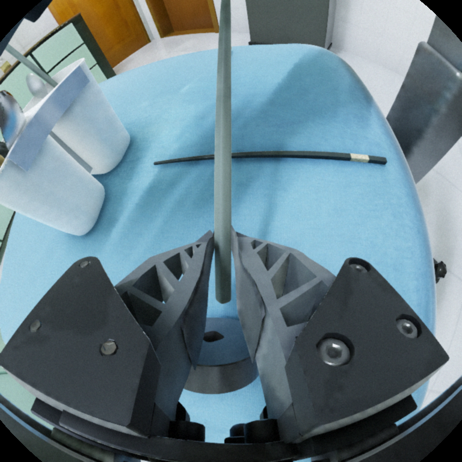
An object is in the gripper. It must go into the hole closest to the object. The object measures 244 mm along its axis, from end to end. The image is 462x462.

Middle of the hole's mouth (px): [211, 336]
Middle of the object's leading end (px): [223, 301]
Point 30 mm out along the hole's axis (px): [210, 285]
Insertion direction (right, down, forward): [-0.01, 1.00, -0.03]
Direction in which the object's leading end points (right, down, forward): [0.00, 0.98, 0.19]
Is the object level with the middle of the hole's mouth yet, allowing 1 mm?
No
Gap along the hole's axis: 22 mm
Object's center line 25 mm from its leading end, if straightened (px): [223, 252]
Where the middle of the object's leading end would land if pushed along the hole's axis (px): [223, 338]
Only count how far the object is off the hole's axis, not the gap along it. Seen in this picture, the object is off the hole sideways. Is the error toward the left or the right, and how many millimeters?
Toward the right, 7 mm
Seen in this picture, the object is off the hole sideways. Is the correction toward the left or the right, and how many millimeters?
Toward the left, 7 mm
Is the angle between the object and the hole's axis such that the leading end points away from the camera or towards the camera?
Away
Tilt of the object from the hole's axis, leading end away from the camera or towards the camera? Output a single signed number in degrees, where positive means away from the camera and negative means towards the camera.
12
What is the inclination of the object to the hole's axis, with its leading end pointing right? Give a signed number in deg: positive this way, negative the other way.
1
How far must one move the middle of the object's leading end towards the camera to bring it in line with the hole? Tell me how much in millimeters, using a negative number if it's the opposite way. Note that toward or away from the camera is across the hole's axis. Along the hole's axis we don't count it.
-3
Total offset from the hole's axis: 7 mm
